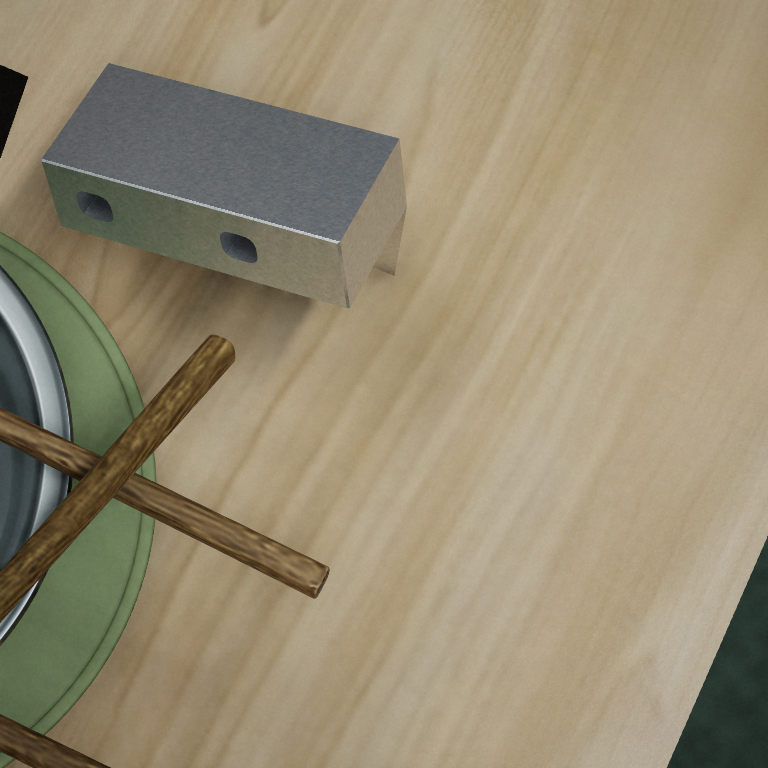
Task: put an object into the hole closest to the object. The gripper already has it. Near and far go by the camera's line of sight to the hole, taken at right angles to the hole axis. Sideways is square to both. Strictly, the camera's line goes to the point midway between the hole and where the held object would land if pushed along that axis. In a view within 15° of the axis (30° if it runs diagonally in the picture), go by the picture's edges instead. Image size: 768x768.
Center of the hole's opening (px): x=238, y=247
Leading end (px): x=223, y=346
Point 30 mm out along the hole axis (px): x=180, y=343
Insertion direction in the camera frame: [0.40, -0.75, 0.53]
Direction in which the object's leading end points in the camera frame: [0.51, -0.63, 0.58]
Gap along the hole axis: 25.9 mm
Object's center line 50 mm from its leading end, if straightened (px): x=119, y=520
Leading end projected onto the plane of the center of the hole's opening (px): x=272, y=264

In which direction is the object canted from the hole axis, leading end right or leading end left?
Right

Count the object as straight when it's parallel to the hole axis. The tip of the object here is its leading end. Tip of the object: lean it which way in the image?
Left

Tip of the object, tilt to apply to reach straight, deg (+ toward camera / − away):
3°
